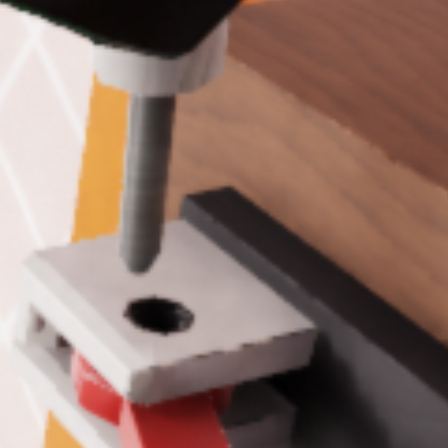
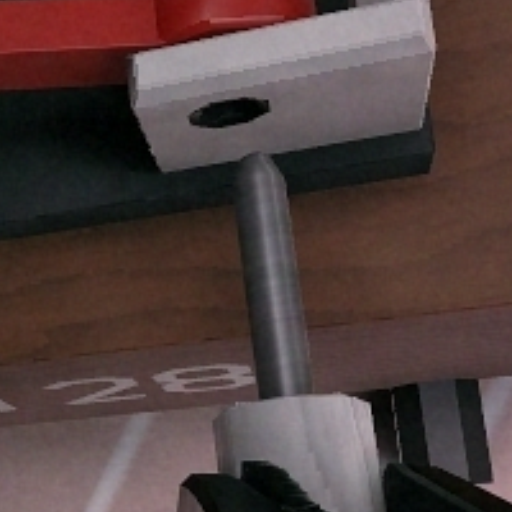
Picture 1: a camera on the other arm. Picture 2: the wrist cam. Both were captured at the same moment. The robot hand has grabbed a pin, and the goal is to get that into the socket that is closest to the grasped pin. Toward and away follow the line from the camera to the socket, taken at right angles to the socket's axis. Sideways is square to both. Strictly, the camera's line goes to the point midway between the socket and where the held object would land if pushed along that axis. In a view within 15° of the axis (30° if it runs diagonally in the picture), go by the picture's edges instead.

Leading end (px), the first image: (137, 270)
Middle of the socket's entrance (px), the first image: (159, 315)
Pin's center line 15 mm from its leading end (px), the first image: (147, 159)
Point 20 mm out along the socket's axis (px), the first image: (185, 169)
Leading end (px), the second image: (254, 156)
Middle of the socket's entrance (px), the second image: (228, 112)
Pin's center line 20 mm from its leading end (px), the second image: (280, 347)
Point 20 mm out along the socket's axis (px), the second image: (251, 299)
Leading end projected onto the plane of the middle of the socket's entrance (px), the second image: (247, 99)
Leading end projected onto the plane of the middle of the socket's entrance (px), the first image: (130, 311)

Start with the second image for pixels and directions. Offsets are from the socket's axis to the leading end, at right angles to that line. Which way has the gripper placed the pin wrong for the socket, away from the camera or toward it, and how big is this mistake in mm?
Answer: Toward the camera, 3 mm.

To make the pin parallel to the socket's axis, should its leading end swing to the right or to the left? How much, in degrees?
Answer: 1° right

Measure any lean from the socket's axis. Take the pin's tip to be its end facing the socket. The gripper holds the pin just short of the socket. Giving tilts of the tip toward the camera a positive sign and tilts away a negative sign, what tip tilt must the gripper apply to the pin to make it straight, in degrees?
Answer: +4°

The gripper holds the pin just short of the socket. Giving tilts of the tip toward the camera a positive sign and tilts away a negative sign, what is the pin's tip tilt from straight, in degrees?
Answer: -4°
